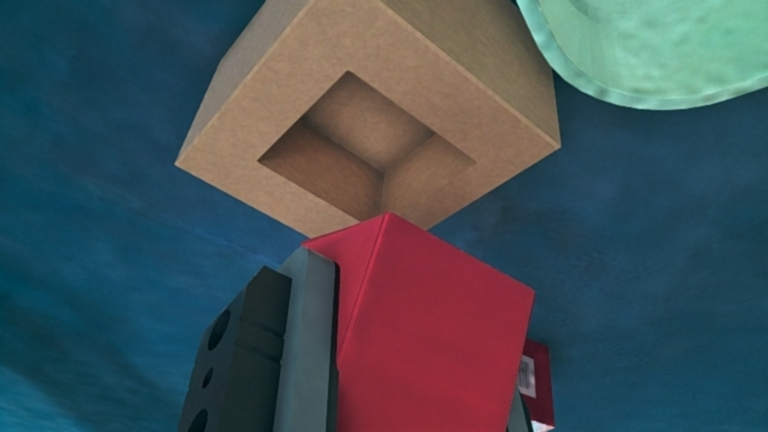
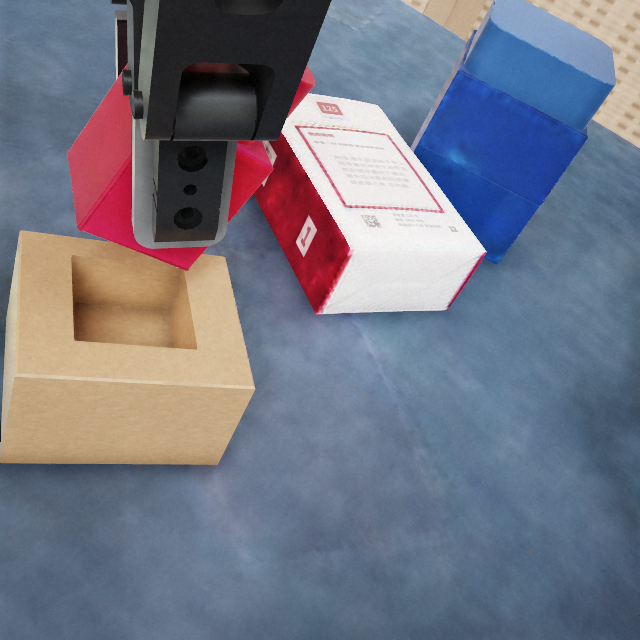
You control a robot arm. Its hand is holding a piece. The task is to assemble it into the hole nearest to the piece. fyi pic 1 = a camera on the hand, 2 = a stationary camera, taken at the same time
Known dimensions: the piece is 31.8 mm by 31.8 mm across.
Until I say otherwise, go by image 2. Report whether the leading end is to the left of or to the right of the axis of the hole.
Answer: left
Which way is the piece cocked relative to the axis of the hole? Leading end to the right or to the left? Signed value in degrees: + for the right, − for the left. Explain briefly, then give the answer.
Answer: Leading end at (127, 212)
10 mm back along its center line: (147, 185)
If it were straight, that would be at (135, 181)
The difference has a component of 12.7 px to the right
At about 4.04 px/mm, that's 12.7 / 4.04 = 3.1 mm
Its tail end leans asin(3.1 / 10) = 18° that way, so its leading end points to the left
=> -18
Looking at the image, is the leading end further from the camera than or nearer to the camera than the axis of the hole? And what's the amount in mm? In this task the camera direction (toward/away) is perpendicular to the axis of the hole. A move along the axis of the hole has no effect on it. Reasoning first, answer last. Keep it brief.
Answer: Image 2: leading end at (127, 212), hole at (133, 301)
Image 1: leading end at (412, 264), hole at (364, 161)
Let g be the gap along the axis, d the offset away from image 2's camera, and s the offset to the right in image 2
s ≈ -7.9 mm
In image 2 it looks 22.2 mm out along the axis: 0.73 g + 0.69 d + 0.02 s = 22.2
In image 1 it looks 11.7 mm across the axis (right is positive): 0.7 d - 0.71 s = 11.7
Solving: g = 22.4 mm, d = 8.7 mm
=> 8.7 mm further
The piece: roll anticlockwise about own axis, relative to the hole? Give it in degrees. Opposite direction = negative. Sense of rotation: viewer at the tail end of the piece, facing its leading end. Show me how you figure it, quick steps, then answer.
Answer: Across its leading end, its midline runs from (71, 188) to (177, 232)
Matched to the hole, that would run from (71, 186) to (178, 234)
So it's rolled about 3° anticlockwise
=> 3
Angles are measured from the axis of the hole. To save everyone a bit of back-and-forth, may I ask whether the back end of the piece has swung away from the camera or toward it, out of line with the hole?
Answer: Away
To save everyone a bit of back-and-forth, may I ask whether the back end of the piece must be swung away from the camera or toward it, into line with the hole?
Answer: Toward
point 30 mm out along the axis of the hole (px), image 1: (343, 286)
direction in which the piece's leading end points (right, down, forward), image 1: [0.29, -0.88, 0.37]
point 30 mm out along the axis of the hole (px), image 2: (158, 218)
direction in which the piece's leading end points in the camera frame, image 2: [-0.64, 0.63, 0.44]
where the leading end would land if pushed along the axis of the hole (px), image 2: (111, 273)
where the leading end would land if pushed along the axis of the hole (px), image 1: (419, 173)
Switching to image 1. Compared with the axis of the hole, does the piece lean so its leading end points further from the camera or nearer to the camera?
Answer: nearer
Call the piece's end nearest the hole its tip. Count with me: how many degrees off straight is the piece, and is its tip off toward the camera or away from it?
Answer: 17 degrees, toward the camera.
